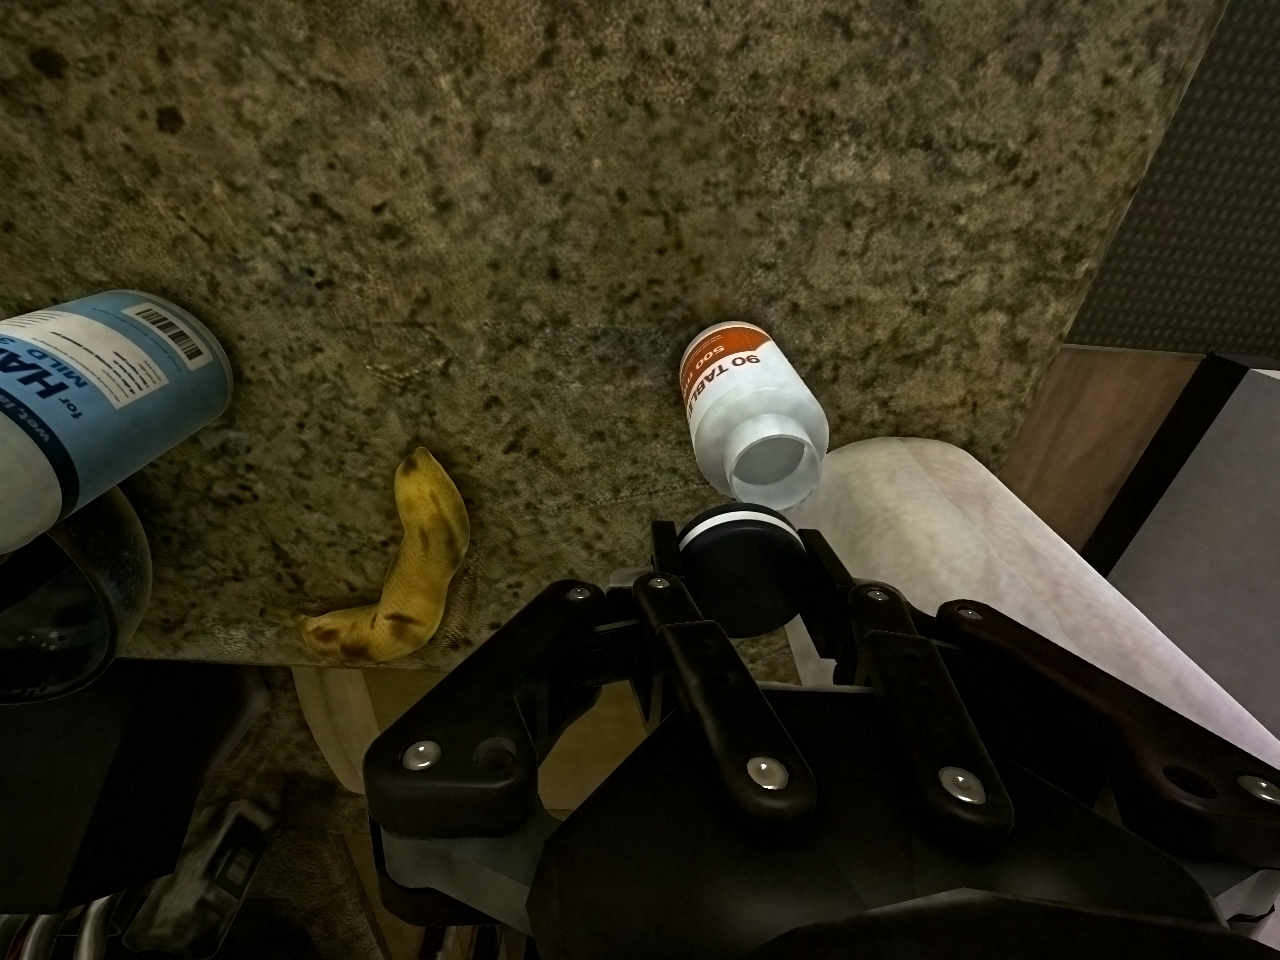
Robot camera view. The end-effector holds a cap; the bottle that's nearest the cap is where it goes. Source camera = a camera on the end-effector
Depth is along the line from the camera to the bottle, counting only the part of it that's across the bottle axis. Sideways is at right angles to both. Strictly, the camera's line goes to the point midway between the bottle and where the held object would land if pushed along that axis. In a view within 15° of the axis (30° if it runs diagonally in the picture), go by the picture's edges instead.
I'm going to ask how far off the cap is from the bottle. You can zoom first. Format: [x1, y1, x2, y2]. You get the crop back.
[580, 330, 940, 690]
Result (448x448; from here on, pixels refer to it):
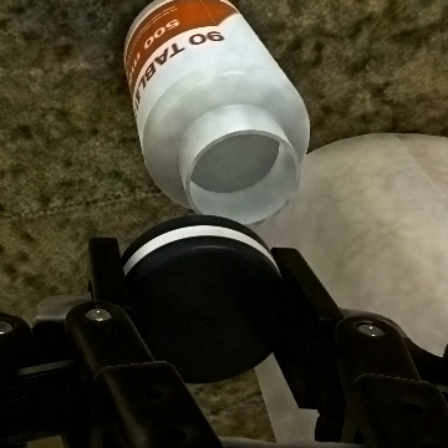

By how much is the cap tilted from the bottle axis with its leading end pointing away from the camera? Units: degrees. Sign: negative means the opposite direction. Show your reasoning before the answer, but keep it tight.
If it were straight, the cap would be seen about 41° from end-on
It's seen about 37° from end-on
Its tail end leans 41 - 37 = 4° towards the camera, so its leading end points away from the camera
Answer: 4

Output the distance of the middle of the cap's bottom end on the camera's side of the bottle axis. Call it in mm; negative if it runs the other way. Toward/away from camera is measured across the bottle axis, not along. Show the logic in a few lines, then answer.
Leading end at x=194, y=283, bottle at x=243, y=181
Gap along the axis ≈ 30.0 mm
Pushed straight on, it lands at x=176, y=215
Its miss has a component of 12.3 px away from the camera
Scale that way ≈ 2.97 px/mm
Offset = 12.3 / 2.97 = 4.1 mm
Answer: -4.1

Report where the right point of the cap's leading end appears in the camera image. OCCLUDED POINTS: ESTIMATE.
x=273, y=259

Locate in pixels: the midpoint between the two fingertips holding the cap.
x=189, y=277

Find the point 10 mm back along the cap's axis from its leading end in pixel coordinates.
x=200, y=309

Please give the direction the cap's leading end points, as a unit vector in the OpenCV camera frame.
[0.01, -0.46, 0.89]

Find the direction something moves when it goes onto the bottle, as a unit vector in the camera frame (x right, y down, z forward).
[-0.01, -0.52, 0.85]
